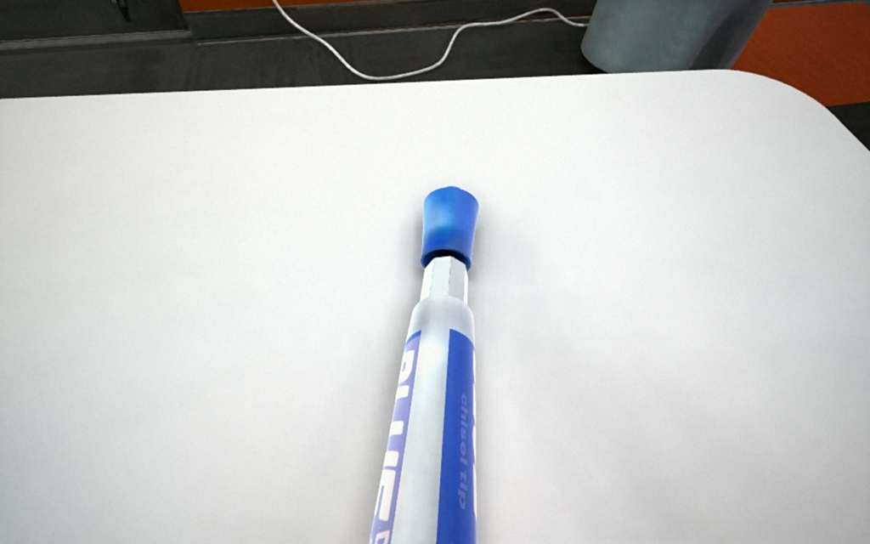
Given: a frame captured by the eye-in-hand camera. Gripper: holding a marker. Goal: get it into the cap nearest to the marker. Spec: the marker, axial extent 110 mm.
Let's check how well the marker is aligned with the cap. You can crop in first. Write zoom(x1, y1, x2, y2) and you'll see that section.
zoom(310, 210, 530, 430)
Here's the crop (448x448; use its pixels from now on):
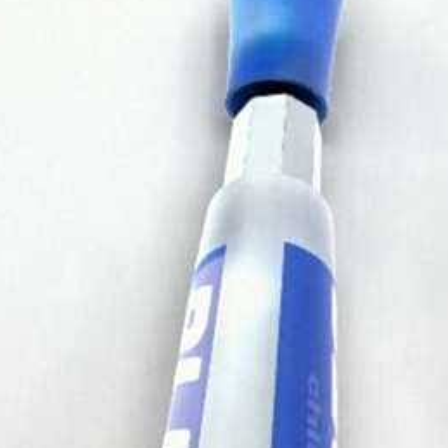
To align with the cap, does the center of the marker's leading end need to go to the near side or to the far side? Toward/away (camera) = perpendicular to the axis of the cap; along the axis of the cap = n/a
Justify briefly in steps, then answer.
Leading end at (277,129), cap at (276,108)
Gap along the axis ≈ 5.7 mm
Pushed straight in, it lands at (280,97)
Its miss has a component of 10.5 px to the near side
Scale that way ≈ 3.78 px/mm
Offset = 10.5 / 3.78 = 2.8 mm
=> far side
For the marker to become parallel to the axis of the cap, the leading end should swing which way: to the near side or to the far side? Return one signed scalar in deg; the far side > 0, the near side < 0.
-19
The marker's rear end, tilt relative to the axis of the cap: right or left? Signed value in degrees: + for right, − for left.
0
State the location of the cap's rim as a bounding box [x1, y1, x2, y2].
[230, 80, 322, 133]
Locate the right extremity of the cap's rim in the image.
(323,112)
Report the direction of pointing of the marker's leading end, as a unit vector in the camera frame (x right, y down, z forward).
[0.08, -0.61, 0.79]
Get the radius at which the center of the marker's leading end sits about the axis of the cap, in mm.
2.8 mm
